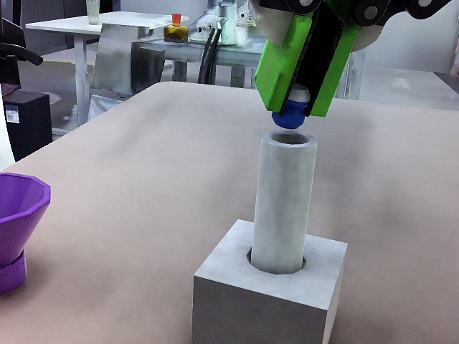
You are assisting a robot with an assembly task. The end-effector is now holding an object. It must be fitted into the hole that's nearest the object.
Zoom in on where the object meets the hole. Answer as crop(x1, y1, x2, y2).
crop(230, 80, 330, 180)
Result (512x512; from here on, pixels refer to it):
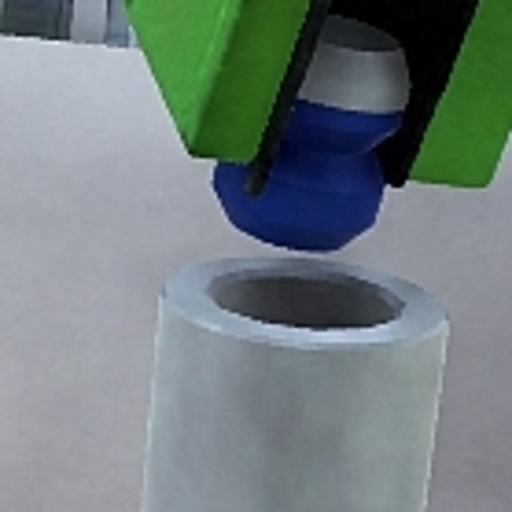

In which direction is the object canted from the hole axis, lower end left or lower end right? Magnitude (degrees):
9 degrees left

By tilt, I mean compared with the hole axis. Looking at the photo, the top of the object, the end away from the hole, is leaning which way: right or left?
right

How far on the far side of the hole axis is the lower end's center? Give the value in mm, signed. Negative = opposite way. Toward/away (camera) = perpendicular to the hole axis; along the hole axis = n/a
5

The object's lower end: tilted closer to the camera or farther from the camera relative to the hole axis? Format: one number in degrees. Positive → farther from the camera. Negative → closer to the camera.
2

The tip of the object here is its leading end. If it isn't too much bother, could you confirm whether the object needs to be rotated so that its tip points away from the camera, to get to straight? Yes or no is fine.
No

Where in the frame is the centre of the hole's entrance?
(304, 297)

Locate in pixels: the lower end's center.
(285, 228)

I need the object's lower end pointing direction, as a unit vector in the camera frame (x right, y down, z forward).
[-0.20, 0.88, 0.42]

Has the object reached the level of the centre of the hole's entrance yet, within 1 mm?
No

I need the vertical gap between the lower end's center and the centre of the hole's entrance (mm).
4

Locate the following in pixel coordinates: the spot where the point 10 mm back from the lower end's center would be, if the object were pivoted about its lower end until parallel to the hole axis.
(299, 101)

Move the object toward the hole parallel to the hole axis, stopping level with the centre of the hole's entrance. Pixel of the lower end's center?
(280, 277)
